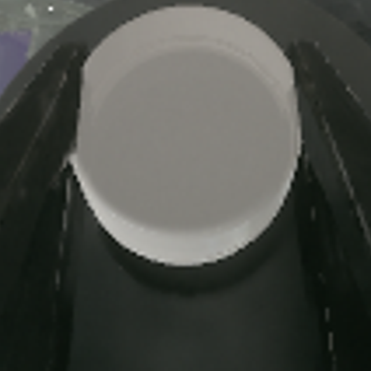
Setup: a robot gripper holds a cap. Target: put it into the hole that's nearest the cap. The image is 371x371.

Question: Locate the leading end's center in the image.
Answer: [188, 139]

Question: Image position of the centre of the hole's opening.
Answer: [193, 169]

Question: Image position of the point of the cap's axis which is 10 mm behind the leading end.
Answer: [187, 117]

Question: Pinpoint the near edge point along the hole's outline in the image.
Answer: [227, 288]

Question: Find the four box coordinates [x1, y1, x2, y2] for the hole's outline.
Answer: [90, 73, 297, 296]

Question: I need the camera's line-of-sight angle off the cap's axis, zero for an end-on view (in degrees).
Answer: 21°

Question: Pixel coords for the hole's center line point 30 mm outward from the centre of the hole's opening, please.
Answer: [175, 110]

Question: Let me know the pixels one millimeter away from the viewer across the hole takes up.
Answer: 4.9

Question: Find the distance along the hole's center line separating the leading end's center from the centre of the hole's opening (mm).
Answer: 17.5 mm

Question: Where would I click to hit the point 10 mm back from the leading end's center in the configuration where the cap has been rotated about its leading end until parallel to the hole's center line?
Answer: [182, 117]

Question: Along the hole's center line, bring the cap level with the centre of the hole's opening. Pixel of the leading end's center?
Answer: [197, 171]

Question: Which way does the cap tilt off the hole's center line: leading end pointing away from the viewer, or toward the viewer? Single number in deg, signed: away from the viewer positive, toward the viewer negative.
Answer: 2

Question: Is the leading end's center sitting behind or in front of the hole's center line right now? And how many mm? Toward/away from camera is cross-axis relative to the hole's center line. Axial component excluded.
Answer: In front, 0.5 mm
